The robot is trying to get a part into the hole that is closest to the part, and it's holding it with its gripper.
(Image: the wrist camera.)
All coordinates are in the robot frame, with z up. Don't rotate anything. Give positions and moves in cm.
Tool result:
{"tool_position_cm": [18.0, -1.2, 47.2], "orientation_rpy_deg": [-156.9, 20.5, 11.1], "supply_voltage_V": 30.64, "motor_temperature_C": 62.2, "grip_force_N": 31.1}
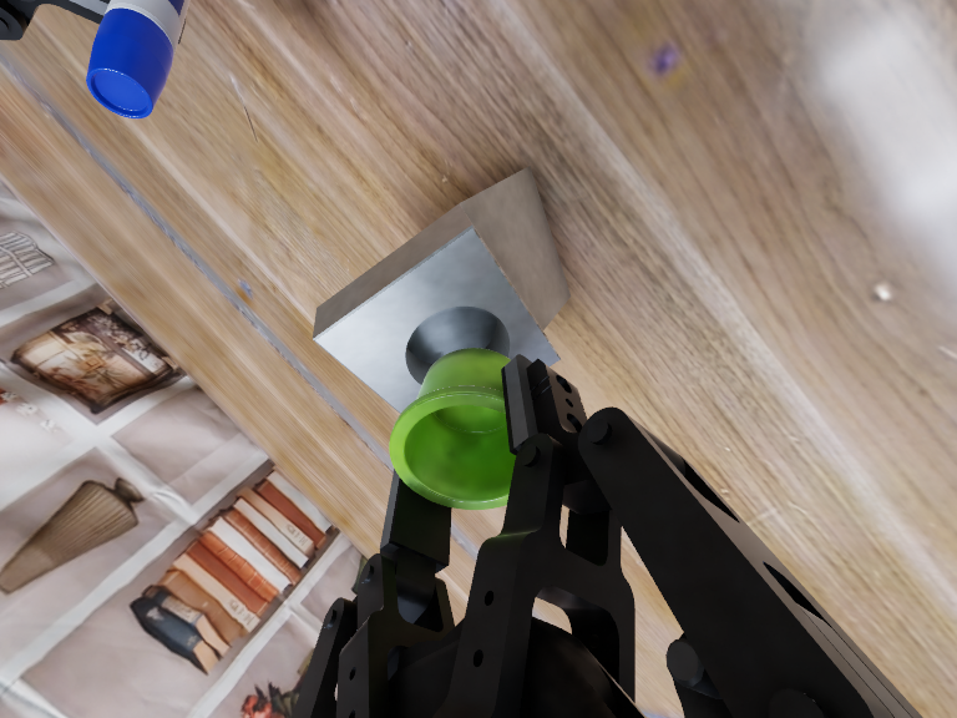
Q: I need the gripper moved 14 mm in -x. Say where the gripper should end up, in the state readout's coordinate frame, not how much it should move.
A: [16.6, -1.2, 47.2]
